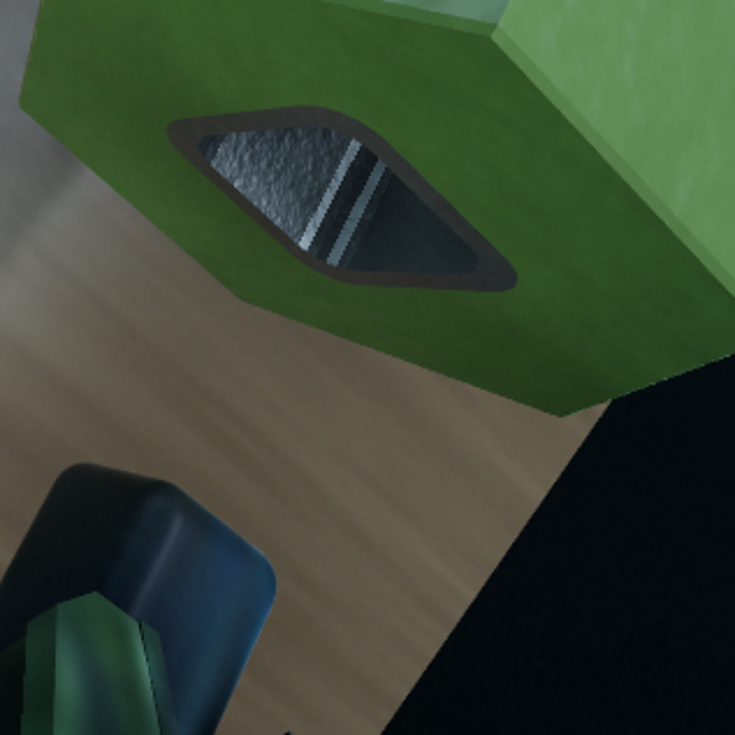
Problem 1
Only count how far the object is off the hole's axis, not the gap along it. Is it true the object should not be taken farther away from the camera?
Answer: Yes
